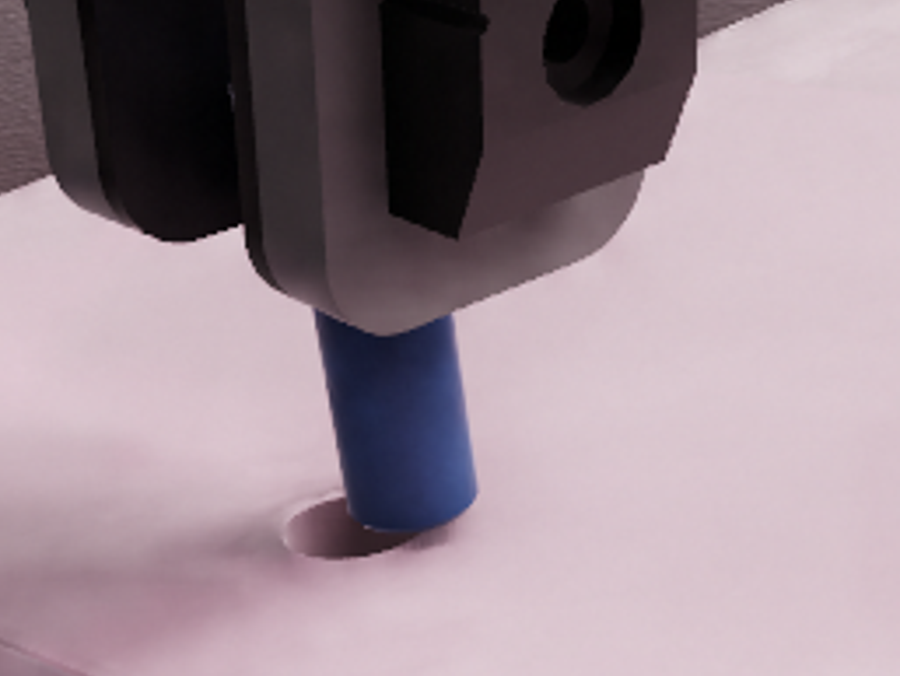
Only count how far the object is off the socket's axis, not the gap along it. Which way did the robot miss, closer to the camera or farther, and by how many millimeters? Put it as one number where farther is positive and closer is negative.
-1.2 mm
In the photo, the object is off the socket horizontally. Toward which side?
The right side
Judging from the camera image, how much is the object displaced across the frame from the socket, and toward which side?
3.6 mm toward the right
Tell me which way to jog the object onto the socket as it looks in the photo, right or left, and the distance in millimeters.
Left, 3.6 millimeters
